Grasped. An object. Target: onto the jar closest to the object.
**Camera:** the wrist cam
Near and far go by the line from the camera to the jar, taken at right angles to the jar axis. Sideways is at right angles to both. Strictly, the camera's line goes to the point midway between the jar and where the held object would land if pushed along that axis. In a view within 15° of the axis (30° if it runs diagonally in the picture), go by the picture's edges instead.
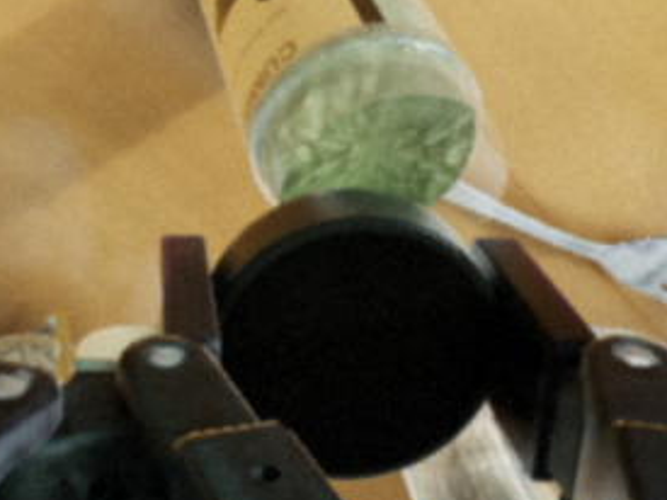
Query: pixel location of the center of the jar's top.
x=374, y=152

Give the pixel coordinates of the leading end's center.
x=341, y=318

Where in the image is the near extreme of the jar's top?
x=344, y=72

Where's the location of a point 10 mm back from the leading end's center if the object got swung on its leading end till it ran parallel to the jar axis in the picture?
x=358, y=365

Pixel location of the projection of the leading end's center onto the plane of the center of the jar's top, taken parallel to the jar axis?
x=301, y=204

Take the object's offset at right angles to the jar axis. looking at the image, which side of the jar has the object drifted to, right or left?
left

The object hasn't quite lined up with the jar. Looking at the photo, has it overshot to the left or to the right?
It has overshot to the left.

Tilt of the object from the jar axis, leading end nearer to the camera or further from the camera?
Further

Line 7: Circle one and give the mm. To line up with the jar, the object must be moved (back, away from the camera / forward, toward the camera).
Forward, toward the camera, 5.0 mm

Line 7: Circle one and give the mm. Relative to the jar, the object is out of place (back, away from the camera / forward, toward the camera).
Back, away from the camera, 5.0 mm

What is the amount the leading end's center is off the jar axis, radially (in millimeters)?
16.3

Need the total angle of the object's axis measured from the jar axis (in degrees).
18.2
